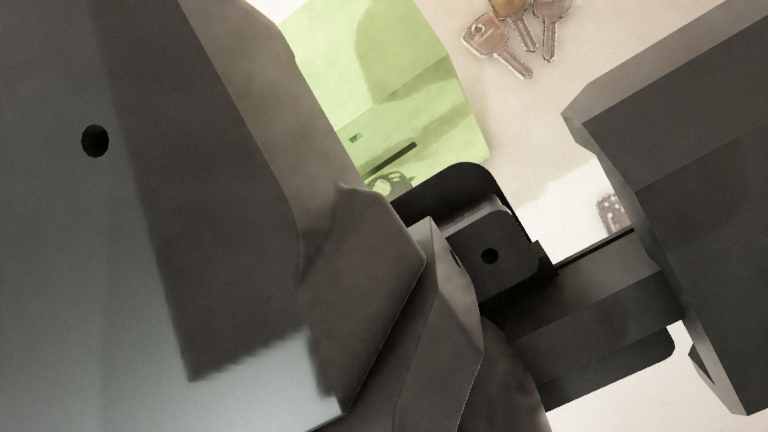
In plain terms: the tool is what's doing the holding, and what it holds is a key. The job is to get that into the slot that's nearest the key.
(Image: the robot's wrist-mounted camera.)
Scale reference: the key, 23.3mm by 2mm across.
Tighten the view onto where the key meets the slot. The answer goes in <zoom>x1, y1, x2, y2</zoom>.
<zoom>290, 80, 450, 240</zoom>
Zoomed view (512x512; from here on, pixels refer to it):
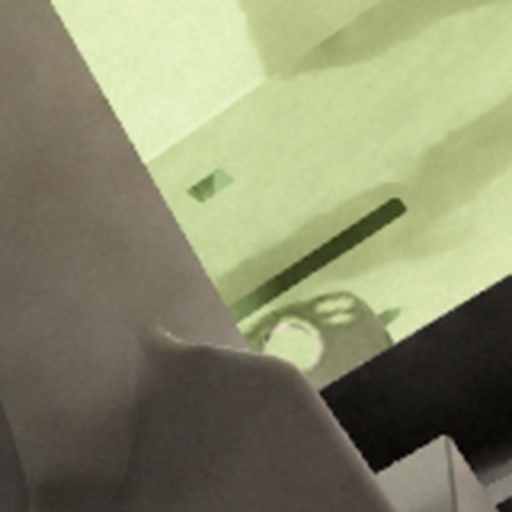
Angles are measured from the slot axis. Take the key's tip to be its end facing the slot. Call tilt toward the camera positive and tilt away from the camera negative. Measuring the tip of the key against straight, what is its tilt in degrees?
-1.6°
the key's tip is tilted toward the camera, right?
no
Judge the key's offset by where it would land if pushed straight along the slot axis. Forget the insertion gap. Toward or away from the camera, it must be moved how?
Away from the camera
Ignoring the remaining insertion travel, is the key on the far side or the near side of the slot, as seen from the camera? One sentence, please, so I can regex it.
It is on the near side.
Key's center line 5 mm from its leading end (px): [288, 347]
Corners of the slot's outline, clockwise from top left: [211, 317], [396, 195], [409, 210], [230, 328]
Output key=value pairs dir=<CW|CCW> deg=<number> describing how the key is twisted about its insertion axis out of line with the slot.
dir=CW deg=13.4
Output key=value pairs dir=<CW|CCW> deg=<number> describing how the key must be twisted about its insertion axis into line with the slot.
dir=CCW deg=13.4
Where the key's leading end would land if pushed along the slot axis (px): [252, 279]
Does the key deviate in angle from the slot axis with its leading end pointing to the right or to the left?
Right
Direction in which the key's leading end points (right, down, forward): [-0.42, -0.85, 0.31]
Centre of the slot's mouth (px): [310, 264]
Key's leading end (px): [270, 313]
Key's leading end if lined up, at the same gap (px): [329, 296]
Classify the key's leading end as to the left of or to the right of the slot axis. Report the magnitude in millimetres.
Left, 7.3 mm
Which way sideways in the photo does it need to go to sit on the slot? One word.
right
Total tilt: 2.7°
